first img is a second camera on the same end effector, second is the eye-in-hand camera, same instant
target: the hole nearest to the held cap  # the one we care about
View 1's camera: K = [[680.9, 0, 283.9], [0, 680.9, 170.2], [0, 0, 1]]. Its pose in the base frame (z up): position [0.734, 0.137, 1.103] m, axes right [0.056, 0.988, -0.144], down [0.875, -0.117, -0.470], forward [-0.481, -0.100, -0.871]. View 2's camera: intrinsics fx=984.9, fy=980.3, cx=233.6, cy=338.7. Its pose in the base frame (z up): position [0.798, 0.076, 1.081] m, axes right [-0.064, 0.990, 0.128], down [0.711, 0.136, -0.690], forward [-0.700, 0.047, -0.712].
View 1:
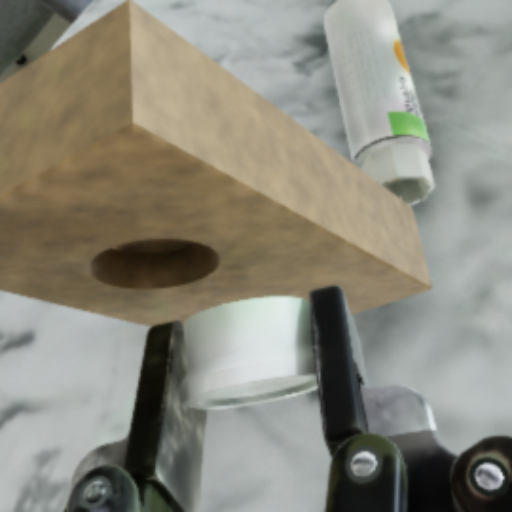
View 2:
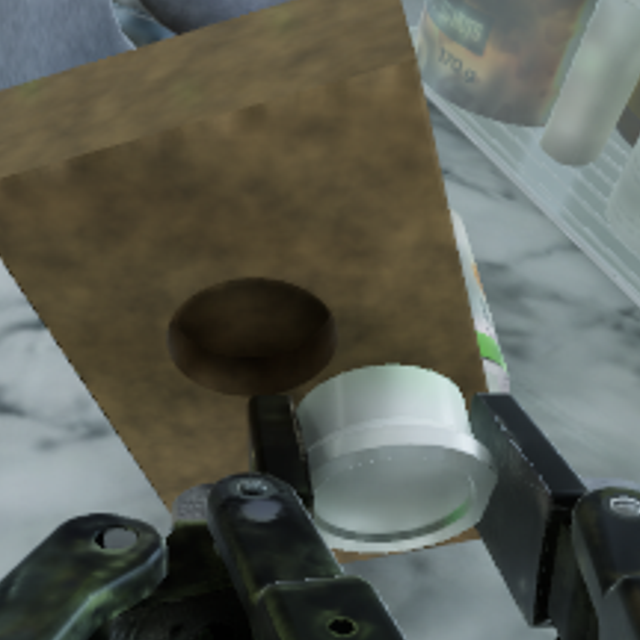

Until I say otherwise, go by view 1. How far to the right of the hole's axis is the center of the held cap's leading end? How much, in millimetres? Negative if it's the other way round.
+20.2
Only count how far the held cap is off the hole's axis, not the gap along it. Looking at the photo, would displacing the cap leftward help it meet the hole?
Yes
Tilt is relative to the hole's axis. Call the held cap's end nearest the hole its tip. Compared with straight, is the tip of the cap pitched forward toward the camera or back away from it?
The tip is pitched forward toward the camera.
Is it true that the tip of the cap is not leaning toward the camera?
No
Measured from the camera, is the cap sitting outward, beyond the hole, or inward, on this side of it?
Inward
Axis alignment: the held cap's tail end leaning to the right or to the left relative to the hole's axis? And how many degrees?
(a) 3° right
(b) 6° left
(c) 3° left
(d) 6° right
a
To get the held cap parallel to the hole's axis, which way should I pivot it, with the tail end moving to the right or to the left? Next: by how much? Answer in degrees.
3° left
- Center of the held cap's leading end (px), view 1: (247, 316)
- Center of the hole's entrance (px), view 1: (155, 266)
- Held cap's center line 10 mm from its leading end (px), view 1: (254, 360)
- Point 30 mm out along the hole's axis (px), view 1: (160, 394)
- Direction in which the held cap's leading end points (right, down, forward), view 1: [-0.17, -0.89, 0.42]
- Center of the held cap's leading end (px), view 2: (378, 416)
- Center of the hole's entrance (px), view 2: (252, 341)
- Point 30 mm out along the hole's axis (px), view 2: (256, 476)
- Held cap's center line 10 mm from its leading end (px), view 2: (386, 466)
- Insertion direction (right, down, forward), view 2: [-0.01, -0.72, 0.69]
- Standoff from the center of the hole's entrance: 16.4 mm
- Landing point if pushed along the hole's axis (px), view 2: (367, 346)
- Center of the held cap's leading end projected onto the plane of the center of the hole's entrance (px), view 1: (240, 248)
